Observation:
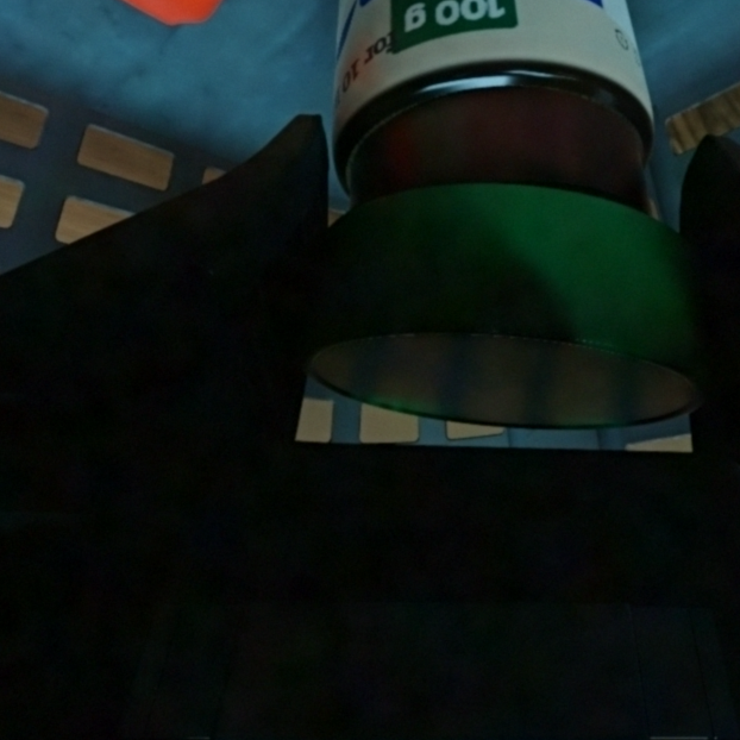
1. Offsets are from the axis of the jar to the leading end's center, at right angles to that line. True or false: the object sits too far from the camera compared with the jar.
False
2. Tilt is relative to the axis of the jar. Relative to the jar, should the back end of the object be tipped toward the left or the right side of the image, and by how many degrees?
Toward the right side, 8 degrees
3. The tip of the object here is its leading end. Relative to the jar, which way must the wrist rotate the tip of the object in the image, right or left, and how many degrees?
Left, 8 degrees
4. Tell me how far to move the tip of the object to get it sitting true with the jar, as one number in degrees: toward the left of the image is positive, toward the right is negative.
8°
